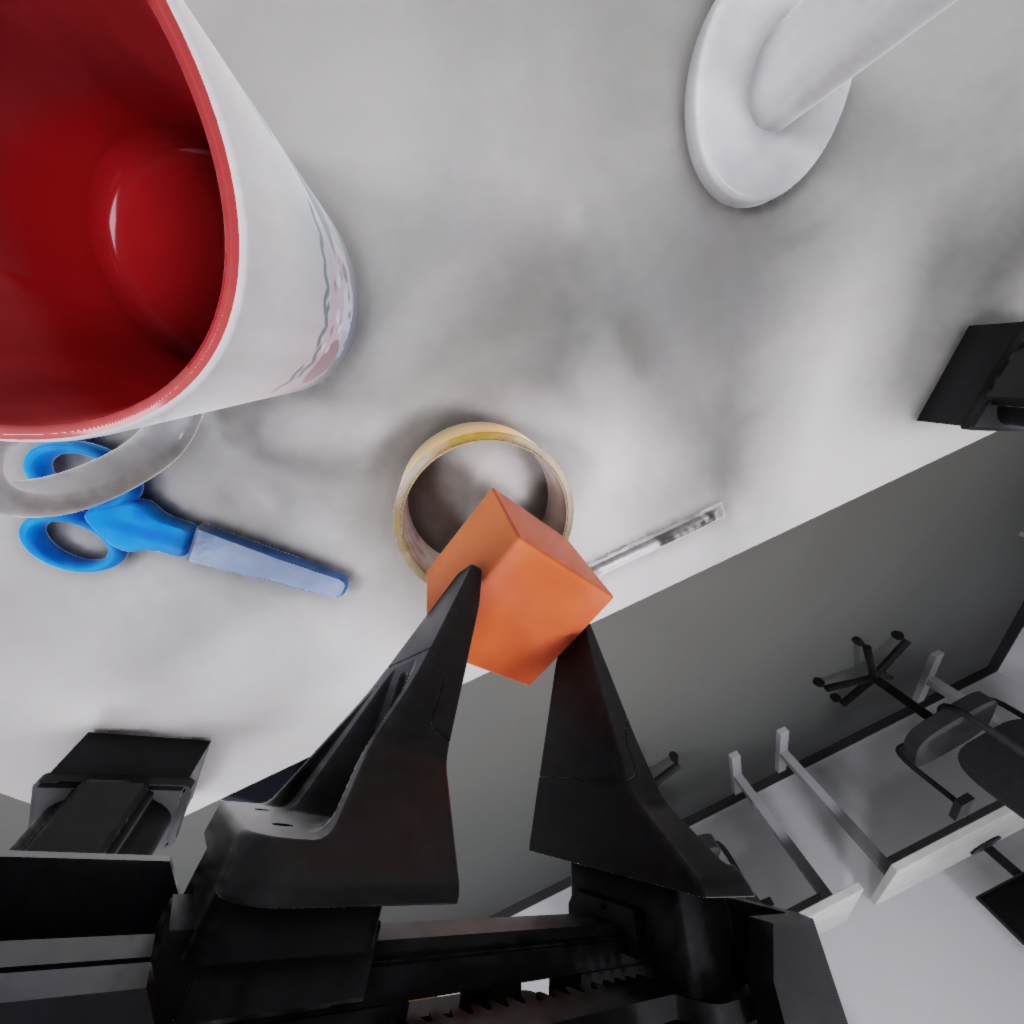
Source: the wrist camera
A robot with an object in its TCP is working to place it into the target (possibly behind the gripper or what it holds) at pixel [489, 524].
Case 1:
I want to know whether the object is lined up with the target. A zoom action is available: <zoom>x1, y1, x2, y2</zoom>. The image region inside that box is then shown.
<zoom>330, 380, 680, 730</zoom>
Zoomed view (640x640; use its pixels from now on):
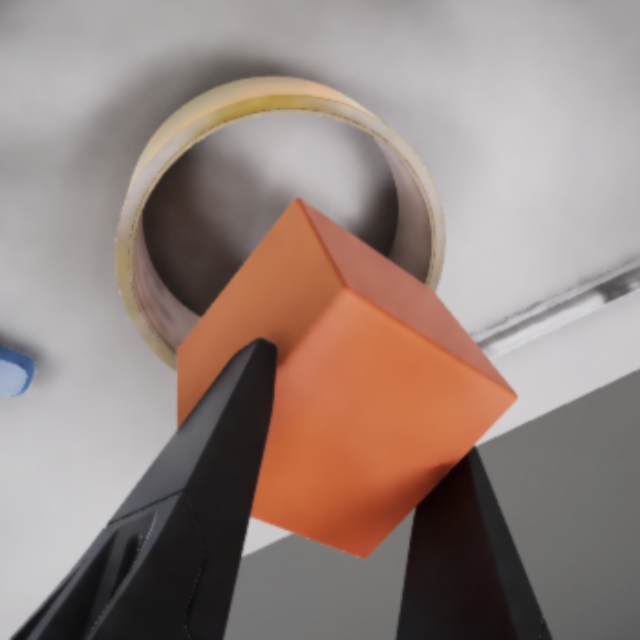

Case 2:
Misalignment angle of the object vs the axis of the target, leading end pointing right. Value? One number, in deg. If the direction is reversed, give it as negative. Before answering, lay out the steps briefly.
Leading end at [309, 318]
30 mm back along its center line: [335, 387]
If it were straight, that would be at [333, 388]
The difference has a component of 2.5 px right
At about 4.42 px/mm, that's 2.5 / 4.42 = 0.6 mm
Its back end leans asin(0.6 / 30) = 1° that way, so its leading end points left
Answer: -1

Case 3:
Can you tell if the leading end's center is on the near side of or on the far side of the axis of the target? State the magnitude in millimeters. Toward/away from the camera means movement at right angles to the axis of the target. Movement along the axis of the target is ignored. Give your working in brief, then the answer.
Leading end at [309, 318], target at [291, 264]
Gap along the axis ≈ 3.1 mm
Pushed straight in, it lands at [307, 312]
Its miss has a component of 51.3 px to the far side
Scale that way ≈ 3.19 px/mm
Offset = 51.3 / 3.19 = 16.1 mm
Answer: far side, 16.1 mm
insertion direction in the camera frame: [-0.22, -0.41, 0.89]
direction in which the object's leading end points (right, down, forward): [-0.24, -0.40, 0.88]
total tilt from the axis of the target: 1°
